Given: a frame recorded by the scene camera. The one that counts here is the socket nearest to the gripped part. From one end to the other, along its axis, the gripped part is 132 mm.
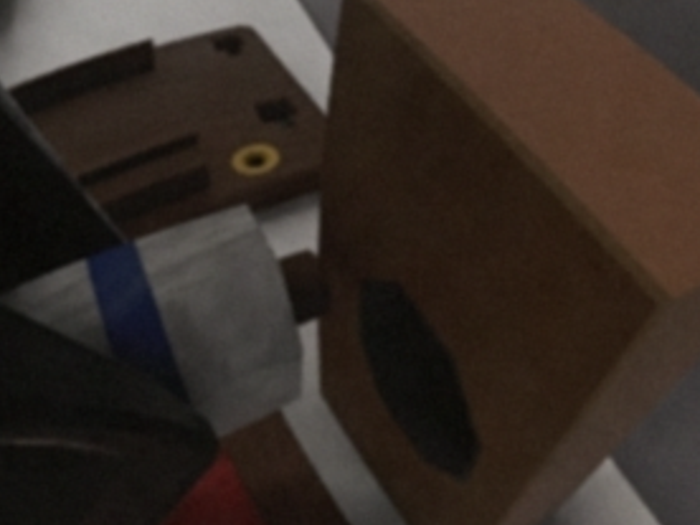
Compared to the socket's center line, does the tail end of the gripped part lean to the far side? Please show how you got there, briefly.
If it were straight, the gripped part would be seen about 74° from end-on
It's seen about 70° from end-on
Its tail end leans 74 - 70 = 4° to the near side, so its leading end points to the far side
So: no
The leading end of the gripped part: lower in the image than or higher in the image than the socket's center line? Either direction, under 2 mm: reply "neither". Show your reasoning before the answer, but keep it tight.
Leading end at (316, 282), socket at (411, 382)
Gap along the axis ≈ 6.3 mm
Pushed straight in, it lands at (358, 265)
Its miss has a component of 128.8 px toward the top of the picture
Scale that way ≈ 7.46 px/mm
Offset = 128.8 / 7.46 = 17.3 mm
So: higher
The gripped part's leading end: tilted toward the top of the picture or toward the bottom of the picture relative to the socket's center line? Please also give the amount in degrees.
2 degrees down
